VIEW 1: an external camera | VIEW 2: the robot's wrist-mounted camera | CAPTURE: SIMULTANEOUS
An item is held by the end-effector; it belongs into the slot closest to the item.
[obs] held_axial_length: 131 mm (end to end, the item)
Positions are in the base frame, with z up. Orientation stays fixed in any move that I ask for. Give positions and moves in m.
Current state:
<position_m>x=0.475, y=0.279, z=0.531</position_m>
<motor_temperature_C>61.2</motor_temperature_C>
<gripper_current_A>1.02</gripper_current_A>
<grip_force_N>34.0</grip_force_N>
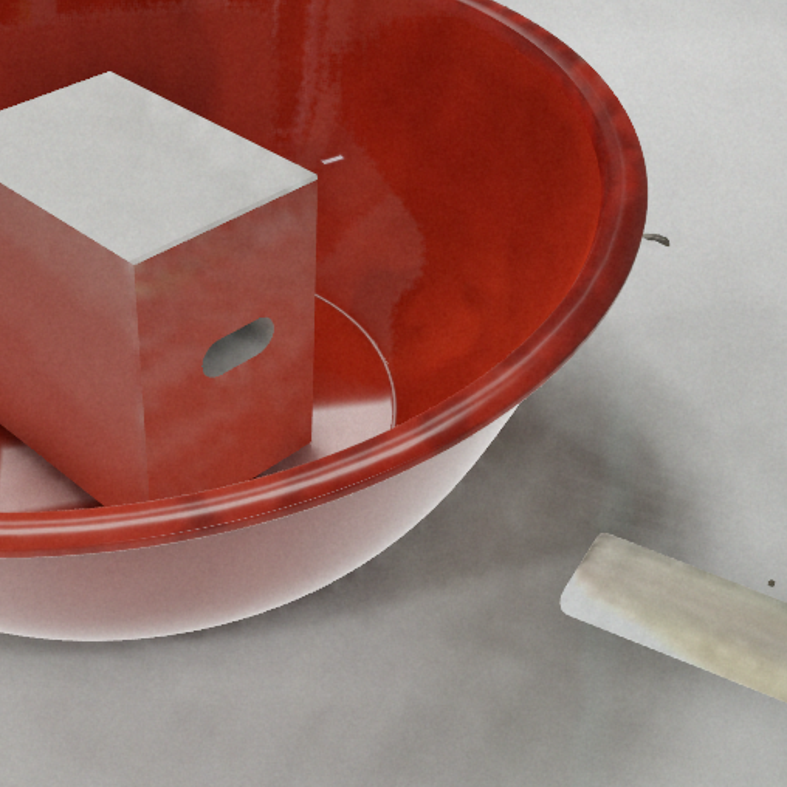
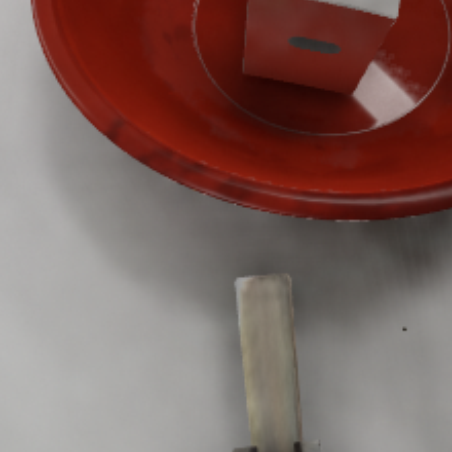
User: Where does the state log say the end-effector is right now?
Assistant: x=0.475, y=0.279, z=0.531

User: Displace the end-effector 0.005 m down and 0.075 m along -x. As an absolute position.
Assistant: x=0.400, y=0.279, z=0.526
